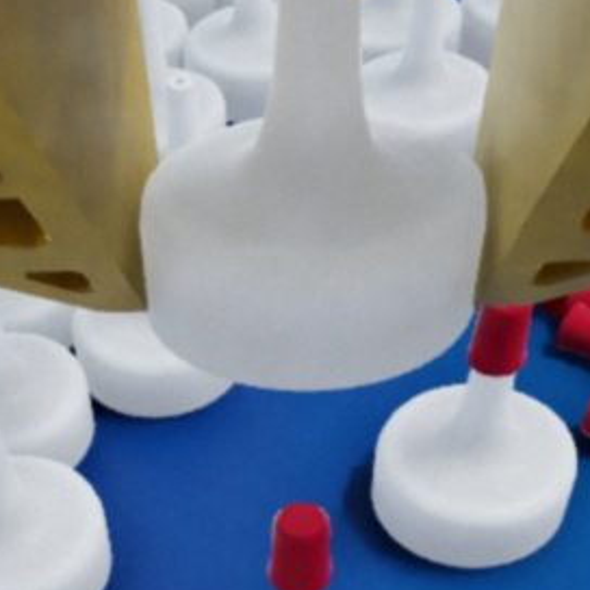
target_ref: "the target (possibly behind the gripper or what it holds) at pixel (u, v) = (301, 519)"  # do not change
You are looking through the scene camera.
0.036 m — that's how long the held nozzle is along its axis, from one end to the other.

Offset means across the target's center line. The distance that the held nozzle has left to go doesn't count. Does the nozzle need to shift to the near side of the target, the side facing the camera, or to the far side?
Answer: far

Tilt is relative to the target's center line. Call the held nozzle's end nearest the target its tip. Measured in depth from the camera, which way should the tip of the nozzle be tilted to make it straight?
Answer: Away from the camera

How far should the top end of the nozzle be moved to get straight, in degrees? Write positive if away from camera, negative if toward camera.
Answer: -8°
